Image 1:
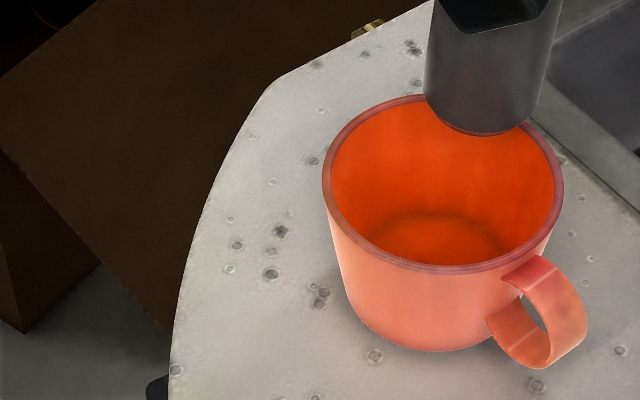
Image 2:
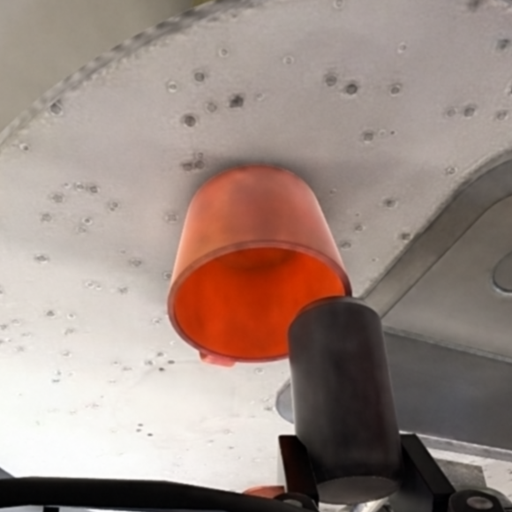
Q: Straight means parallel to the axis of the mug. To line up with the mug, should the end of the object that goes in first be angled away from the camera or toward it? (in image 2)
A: away
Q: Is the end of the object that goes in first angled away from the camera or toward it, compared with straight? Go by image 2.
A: toward
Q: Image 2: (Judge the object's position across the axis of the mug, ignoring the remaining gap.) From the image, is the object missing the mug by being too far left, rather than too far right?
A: No
